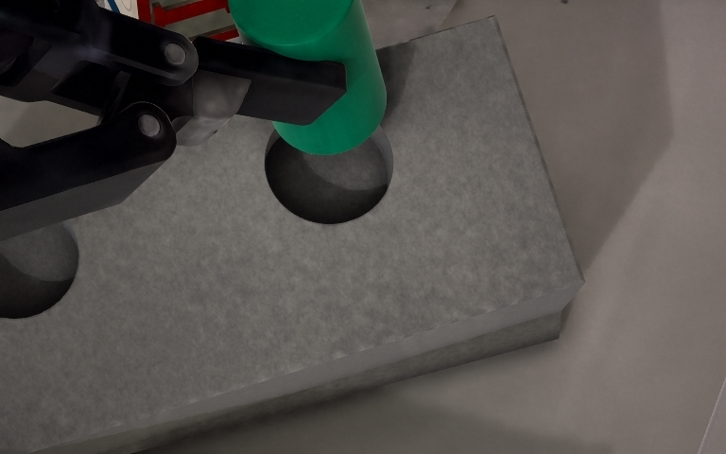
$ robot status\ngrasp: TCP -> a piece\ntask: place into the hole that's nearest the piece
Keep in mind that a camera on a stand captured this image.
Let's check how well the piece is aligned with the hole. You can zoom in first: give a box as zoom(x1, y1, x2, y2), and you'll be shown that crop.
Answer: zoom(170, 0, 540, 370)
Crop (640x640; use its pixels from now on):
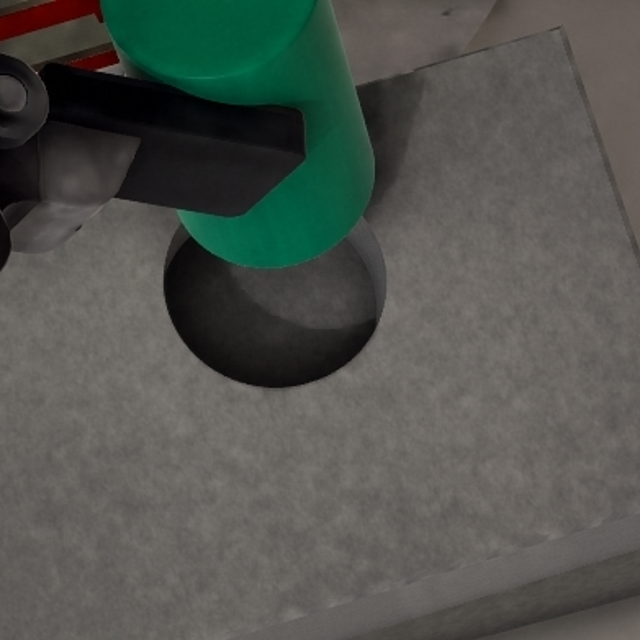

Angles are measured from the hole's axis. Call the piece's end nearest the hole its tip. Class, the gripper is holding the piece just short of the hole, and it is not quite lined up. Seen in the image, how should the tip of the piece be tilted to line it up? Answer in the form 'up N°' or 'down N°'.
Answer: up 11°

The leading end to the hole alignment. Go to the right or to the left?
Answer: right

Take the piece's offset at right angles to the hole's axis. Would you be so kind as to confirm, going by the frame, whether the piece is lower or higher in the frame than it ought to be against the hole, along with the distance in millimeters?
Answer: Higher, 13 mm

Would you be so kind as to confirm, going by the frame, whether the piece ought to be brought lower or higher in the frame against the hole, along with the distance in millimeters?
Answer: Lower, 13 mm

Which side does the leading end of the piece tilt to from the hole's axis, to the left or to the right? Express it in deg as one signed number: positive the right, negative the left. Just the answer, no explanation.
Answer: 12

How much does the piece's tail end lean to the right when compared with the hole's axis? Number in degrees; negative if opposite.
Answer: -12

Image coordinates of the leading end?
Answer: x=273, y=177

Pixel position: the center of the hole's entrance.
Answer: x=275, y=281

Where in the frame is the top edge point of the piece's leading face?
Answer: x=277, y=85

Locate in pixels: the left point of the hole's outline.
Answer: x=163, y=279

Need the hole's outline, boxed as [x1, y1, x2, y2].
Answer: [163, 175, 386, 387]

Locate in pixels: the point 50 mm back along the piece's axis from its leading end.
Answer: x=214, y=18

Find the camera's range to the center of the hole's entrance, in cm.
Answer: 65.1 cm

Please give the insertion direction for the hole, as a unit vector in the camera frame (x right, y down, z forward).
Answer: [-0.07, 0.19, 0.98]

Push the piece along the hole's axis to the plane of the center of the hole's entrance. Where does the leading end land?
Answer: x=271, y=190

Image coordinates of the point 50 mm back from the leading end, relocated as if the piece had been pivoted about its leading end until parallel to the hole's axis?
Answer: x=295, y=85
